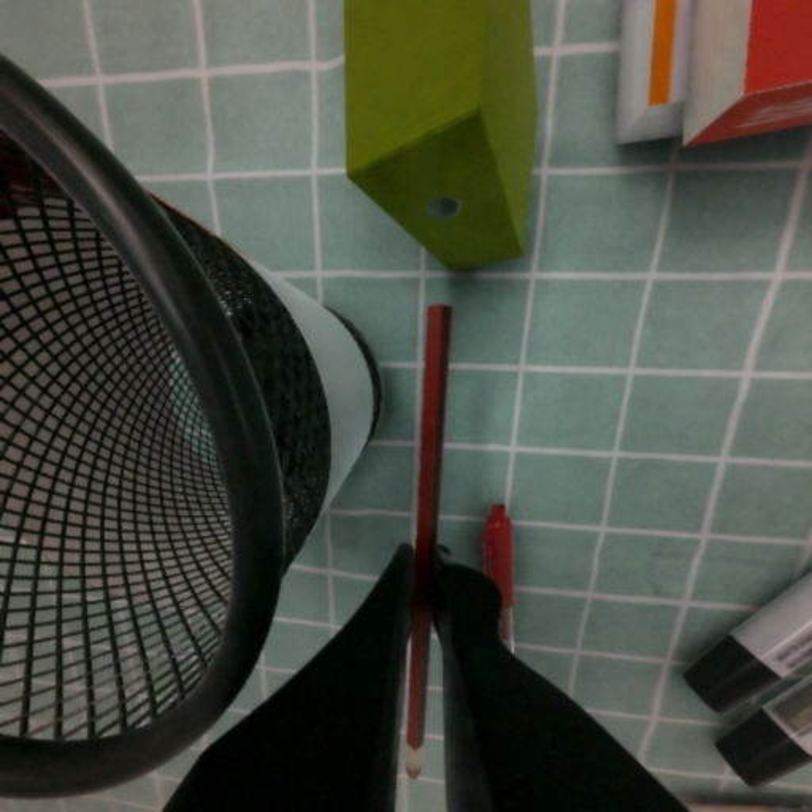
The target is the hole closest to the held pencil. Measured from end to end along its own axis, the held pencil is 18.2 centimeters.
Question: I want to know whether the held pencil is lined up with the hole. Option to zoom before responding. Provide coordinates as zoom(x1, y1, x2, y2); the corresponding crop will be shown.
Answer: zoom(330, 170, 660, 500)
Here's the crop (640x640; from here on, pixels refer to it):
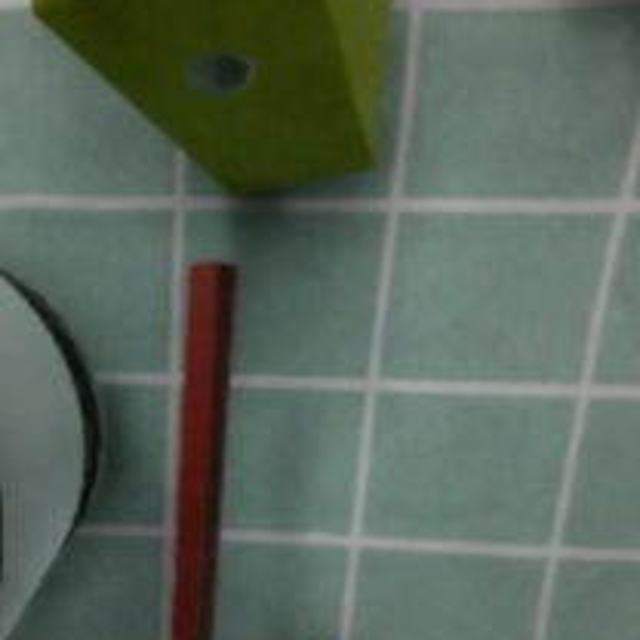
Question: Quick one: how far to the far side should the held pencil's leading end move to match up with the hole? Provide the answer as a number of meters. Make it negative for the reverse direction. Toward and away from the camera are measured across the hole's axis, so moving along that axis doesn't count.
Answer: -0.0016
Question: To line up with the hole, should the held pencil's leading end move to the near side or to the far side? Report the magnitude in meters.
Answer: near side, 0.0016 m
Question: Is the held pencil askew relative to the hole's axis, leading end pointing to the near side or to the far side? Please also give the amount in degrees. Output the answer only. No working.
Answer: 0 degrees
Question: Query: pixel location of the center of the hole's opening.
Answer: (220, 74)
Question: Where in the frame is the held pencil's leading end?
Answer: (212, 268)
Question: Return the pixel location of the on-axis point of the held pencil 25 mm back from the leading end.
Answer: (202, 435)
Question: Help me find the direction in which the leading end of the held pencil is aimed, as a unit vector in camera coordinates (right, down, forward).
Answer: [0.04, -0.98, -0.17]
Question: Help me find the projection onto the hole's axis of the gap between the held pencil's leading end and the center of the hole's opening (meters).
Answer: 0.0245 m
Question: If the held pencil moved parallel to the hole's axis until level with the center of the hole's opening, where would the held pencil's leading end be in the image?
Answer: (221, 82)
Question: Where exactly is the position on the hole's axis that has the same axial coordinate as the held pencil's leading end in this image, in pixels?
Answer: (211, 265)
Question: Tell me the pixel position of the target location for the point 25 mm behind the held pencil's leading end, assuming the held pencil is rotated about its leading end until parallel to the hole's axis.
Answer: (204, 435)
